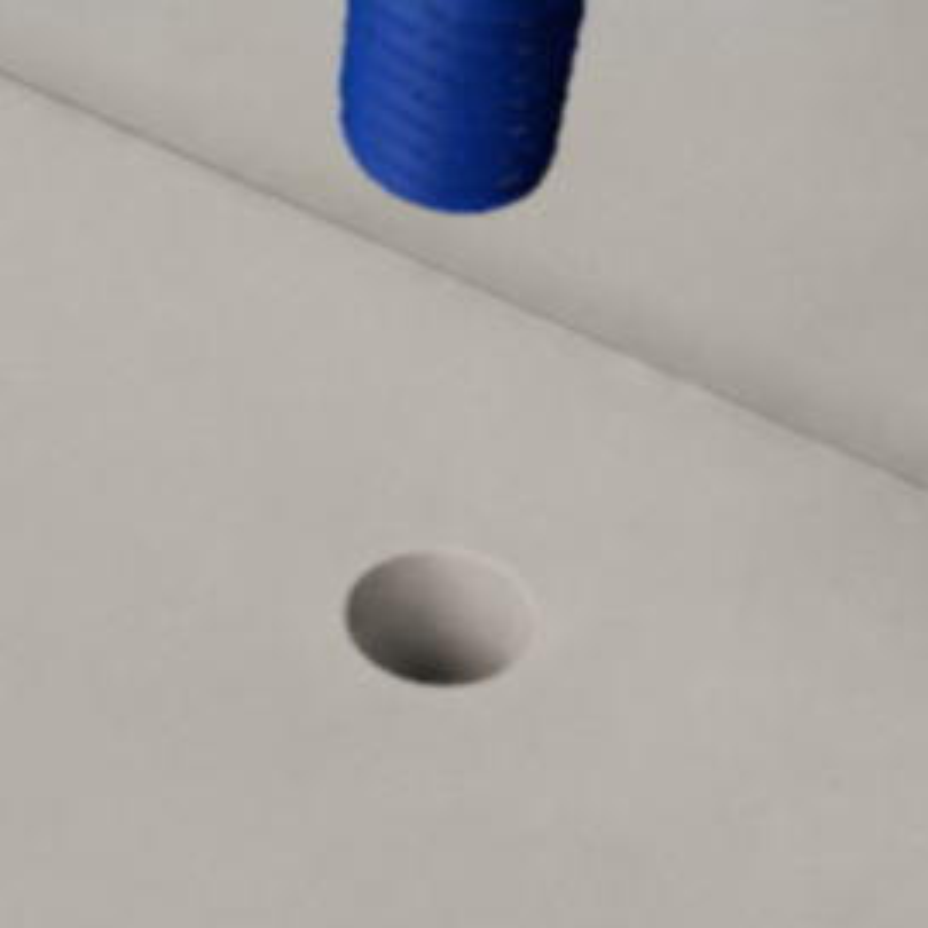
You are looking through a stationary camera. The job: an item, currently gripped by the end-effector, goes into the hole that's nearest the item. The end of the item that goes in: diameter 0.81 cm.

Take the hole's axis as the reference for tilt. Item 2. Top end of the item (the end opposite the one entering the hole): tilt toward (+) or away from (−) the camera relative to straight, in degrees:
12°
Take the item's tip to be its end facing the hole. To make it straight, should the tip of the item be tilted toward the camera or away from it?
The tip should be tilted 12° toward the camera.
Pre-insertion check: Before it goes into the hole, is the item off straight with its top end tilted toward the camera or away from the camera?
Its top end is tilted 12° toward the camera.
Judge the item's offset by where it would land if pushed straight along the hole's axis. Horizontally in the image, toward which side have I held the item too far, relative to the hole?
The right.
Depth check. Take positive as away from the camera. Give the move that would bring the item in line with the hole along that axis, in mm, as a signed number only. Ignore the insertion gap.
+5.9
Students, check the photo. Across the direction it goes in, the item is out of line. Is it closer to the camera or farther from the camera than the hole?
Closer
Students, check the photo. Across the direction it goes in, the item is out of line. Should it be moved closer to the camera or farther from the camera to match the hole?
Farther
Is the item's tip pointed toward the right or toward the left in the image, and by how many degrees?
Toward the left, 7°
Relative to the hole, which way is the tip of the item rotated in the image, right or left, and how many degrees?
Left, 7 degrees
